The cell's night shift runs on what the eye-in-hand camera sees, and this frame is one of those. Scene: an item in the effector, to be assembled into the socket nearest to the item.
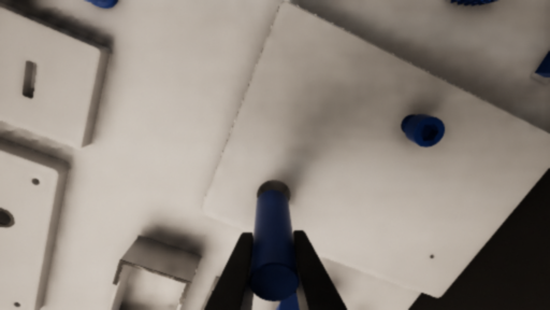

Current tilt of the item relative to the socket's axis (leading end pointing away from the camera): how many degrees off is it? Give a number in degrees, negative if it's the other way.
-1
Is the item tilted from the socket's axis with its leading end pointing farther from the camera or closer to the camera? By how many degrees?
Closer, 1 deg
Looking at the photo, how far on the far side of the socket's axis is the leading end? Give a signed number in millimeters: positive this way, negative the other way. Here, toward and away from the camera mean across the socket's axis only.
3.2
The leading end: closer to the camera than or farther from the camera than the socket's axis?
Farther
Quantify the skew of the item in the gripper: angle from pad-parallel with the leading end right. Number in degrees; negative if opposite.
0
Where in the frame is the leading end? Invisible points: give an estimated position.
(272, 203)
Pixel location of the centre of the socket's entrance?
(273, 195)
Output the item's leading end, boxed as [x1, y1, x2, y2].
[256, 189, 288, 217]
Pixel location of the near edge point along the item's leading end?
(272, 189)
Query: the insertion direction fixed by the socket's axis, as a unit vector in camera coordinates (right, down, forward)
[-0.01, -0.33, 0.94]
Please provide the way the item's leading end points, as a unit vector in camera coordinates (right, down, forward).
[-0.02, -0.34, 0.94]
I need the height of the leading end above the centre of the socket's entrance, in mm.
2.7 mm
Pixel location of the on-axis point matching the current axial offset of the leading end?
(273, 198)
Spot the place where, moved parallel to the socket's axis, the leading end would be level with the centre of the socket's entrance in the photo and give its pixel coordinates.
(272, 201)
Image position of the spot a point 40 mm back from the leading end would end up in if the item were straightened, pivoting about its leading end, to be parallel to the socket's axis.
(272, 261)
